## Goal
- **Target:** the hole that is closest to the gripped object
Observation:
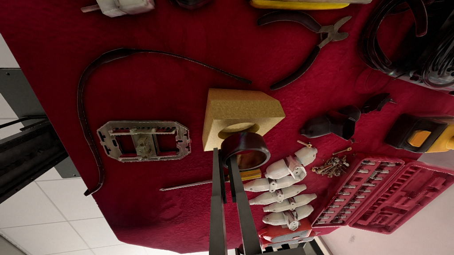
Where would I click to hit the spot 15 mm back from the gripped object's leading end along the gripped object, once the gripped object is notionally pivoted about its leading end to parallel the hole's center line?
[246, 160]

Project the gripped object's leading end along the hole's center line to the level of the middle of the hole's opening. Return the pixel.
[239, 130]

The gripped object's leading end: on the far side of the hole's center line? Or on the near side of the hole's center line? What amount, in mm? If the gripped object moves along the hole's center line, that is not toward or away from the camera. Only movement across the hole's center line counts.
Unclear from this view: probably between 15.0 mm to the near side and 3.0 mm to the near side. I'd look again from closer, or from another side.

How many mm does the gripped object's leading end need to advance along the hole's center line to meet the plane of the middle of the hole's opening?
16.7 mm

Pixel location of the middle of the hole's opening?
[238, 132]

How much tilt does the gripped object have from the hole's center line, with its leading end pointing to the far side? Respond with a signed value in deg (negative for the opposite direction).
+17

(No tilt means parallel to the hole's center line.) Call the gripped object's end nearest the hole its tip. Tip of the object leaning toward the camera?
No

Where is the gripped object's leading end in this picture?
[242, 145]

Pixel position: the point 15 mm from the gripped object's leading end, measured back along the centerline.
[245, 158]
